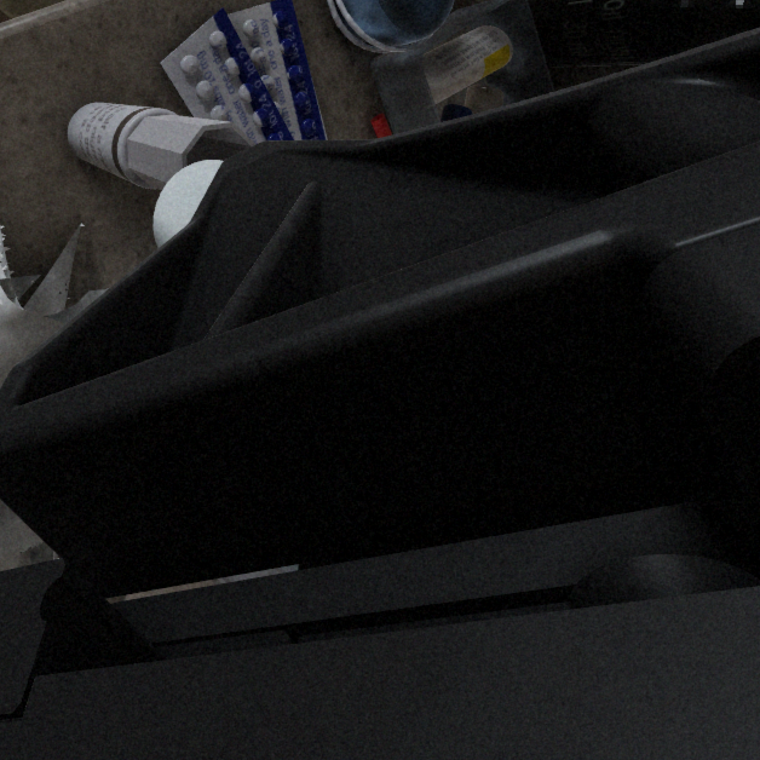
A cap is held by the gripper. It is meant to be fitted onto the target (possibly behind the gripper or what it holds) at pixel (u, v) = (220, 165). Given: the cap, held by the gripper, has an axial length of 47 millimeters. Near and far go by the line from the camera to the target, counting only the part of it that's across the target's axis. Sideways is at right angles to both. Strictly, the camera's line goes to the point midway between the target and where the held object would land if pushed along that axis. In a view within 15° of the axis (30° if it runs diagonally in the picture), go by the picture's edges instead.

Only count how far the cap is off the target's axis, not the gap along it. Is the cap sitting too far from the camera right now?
No
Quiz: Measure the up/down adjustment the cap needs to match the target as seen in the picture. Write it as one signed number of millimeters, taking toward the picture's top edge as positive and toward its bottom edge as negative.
+13.8 mm
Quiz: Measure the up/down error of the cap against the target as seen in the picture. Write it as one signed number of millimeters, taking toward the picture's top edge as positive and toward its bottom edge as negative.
-13.8 mm
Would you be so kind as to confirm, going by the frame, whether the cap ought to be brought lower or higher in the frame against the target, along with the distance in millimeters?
Higher, 13.8 mm
